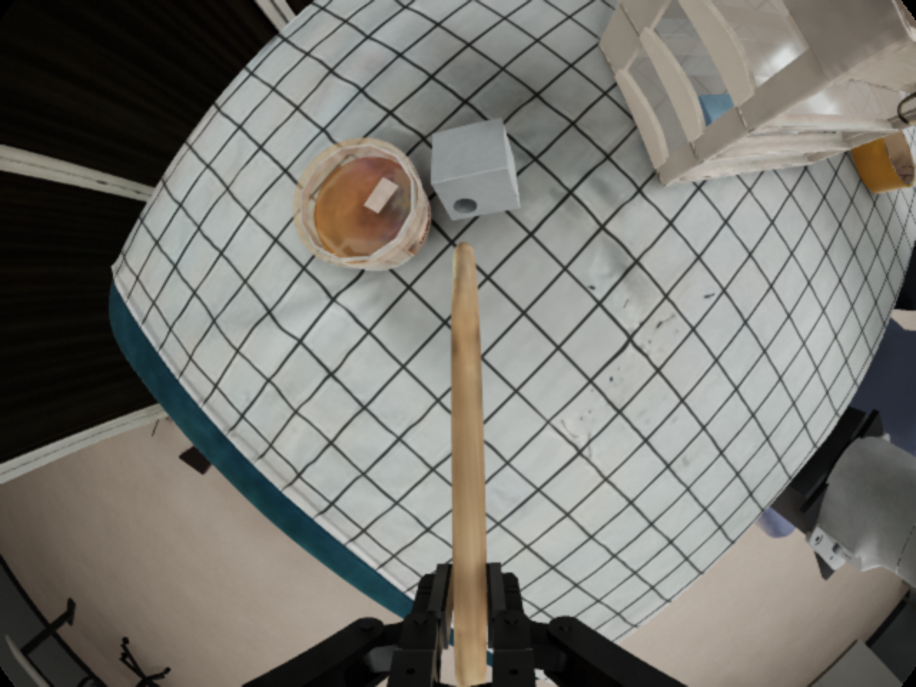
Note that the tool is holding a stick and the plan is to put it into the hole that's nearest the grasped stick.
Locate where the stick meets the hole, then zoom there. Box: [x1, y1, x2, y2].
[380, 140, 540, 300]
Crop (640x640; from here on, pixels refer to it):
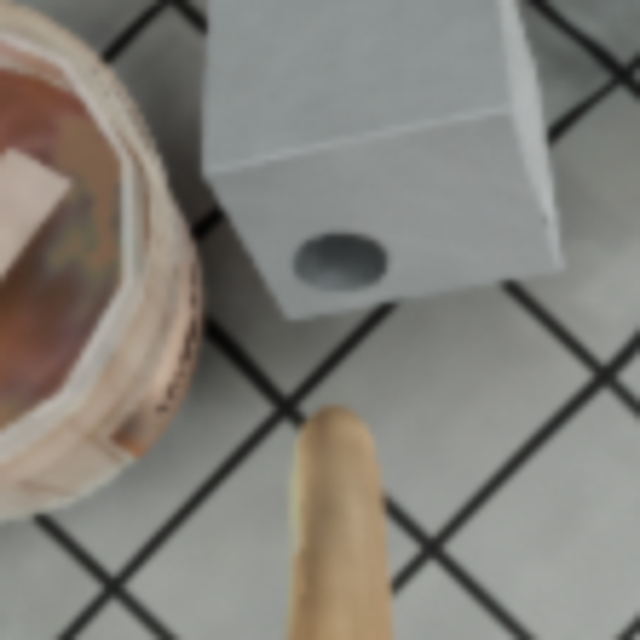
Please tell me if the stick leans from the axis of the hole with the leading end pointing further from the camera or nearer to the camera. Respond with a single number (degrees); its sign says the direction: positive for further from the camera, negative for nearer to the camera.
2
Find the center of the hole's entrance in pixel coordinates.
(340, 263)
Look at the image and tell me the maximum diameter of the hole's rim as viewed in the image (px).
96
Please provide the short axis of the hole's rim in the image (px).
59
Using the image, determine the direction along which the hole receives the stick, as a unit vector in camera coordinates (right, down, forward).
[-0.01, -0.95, 0.32]
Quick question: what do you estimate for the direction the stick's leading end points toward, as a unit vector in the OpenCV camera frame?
[-0.01, -0.94, 0.35]
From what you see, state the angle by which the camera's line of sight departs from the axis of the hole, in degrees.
51
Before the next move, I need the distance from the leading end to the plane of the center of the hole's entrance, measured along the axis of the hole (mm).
29.3
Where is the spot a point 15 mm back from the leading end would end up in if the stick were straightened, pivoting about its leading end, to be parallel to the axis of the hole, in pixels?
(336, 507)
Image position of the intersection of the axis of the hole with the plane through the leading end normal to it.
(344, 420)
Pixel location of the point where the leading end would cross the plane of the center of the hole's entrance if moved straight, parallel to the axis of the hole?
(330, 260)
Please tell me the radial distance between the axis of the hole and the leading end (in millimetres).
1.7
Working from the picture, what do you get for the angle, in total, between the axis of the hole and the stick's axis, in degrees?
2
